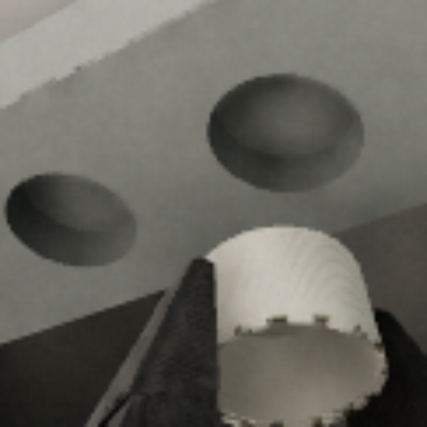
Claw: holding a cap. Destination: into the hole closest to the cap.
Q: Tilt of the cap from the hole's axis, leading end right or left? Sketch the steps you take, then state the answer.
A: Leading end at [275, 280]
10 mm back along its center line: [283, 331]
If it were straight, that would be at [274, 331]
The difference has a component of 9.1 px right
At about 6.11 px/mm, that's 9.1 / 6.11 = 1.5 mm
Its rear end leans asin(1.5 / 10) = 9° that way, so its leading end points left
Final answer: left
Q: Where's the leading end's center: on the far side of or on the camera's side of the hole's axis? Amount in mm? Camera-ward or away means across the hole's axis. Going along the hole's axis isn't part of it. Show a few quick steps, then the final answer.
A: Leading end at [275, 280], hole at [284, 136]
Gap along the axis ≈ 25.6 mm
Pushed straight in, it lands at [278, 176]
Its miss has a component of 40.4 px away from the camera
Scale that way ≈ 3.66 px/mm
Offset = 40.4 / 3.66 = 11.0 mm
Final answer: 11.0 mm to the far side
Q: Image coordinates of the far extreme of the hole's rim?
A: [282, 192]
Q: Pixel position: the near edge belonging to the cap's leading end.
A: [277, 223]
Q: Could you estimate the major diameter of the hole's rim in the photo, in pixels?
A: 156
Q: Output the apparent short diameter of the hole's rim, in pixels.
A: 117
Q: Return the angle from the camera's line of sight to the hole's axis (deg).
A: 41
